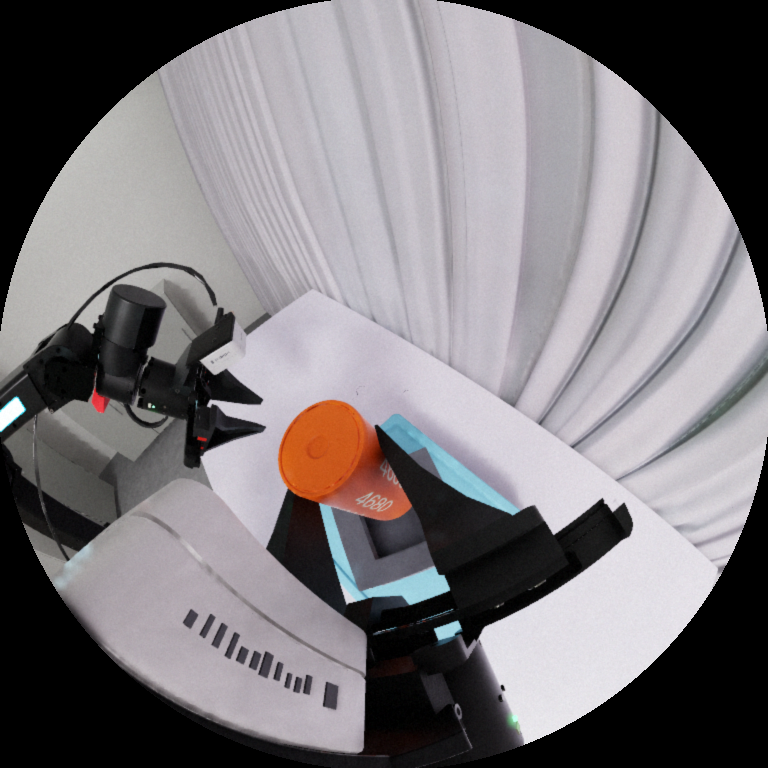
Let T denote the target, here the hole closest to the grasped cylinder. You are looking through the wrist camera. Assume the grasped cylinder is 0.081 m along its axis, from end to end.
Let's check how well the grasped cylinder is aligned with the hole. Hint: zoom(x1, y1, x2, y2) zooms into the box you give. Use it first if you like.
zoom(290, 370, 480, 560)
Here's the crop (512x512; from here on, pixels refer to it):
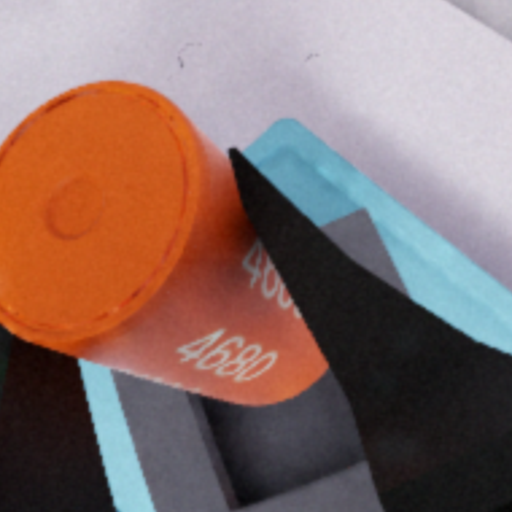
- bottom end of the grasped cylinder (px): (259, 315)
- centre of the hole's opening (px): (282, 400)
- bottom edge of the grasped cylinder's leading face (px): (260, 405)
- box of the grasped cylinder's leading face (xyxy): [177, 229, 348, 405]
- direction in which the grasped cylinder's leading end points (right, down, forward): [0.38, 0.54, 0.76]
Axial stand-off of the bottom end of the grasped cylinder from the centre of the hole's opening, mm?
Hard to tell when looking along the axis: about 25 to 46 mm. A side view would help.
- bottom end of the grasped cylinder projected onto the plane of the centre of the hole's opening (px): (275, 338)
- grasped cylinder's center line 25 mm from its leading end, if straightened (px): (240, 288)
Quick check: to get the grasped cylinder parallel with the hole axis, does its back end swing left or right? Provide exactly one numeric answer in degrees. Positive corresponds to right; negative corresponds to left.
+12
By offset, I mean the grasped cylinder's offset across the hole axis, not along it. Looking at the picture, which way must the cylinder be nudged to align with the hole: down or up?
Down
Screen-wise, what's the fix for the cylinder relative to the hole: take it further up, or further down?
Take it further down on the screen.
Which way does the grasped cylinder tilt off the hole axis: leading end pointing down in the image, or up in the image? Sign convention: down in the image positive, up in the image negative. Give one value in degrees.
-1
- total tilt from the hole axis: 12 deg
